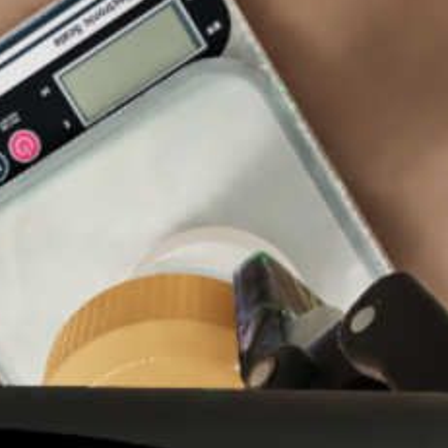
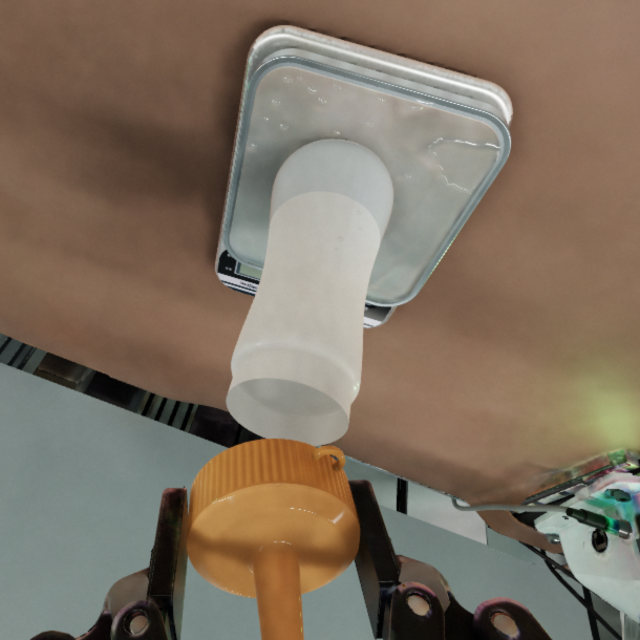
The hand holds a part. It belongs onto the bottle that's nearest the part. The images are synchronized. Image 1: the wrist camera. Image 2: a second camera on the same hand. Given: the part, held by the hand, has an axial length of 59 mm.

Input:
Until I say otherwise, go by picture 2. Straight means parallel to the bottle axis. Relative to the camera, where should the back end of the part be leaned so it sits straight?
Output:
Away from the camera
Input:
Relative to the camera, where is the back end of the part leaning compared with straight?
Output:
Toward the camera
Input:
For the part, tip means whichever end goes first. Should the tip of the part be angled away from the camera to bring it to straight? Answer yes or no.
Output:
no
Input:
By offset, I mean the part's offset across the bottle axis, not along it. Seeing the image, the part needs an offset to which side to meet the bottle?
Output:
The left
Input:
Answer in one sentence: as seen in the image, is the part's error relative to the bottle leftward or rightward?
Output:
Its error is rightward.
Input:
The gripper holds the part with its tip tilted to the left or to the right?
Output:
The tip is tilted to the left.
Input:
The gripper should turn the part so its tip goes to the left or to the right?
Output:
So the tip goes to the right.
